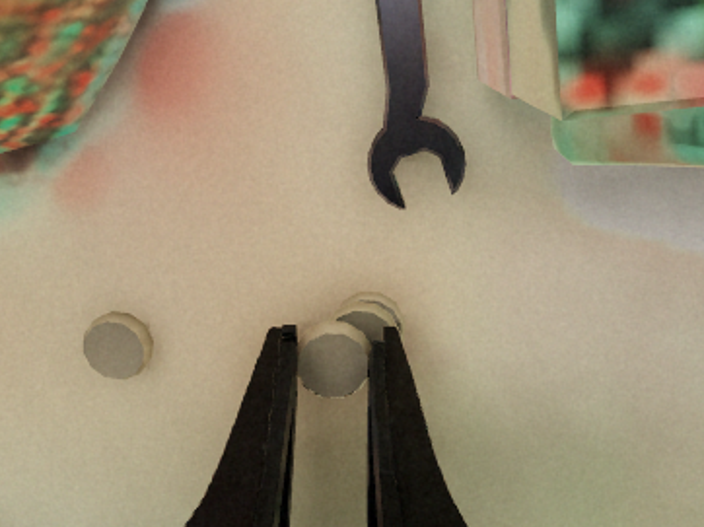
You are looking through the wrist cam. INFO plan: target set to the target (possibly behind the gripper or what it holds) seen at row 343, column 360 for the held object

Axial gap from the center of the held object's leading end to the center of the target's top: 0.30 cm
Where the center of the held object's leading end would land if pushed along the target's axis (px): (335, 348)
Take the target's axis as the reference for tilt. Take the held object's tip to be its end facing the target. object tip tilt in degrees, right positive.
-5.3
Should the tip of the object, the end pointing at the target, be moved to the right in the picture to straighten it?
Yes
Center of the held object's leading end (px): (333, 355)
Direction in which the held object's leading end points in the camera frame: [-0.01, -0.22, 0.98]
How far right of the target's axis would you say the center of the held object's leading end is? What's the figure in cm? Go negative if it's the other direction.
-0.51
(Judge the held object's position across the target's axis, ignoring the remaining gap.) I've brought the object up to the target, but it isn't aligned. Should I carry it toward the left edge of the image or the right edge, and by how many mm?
The right edge, 5.1 mm
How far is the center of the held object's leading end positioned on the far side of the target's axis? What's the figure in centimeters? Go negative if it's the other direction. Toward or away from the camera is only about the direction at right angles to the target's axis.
0.23
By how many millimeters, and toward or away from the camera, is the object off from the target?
2.3 mm away from the camera.
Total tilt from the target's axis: 5.3 deg
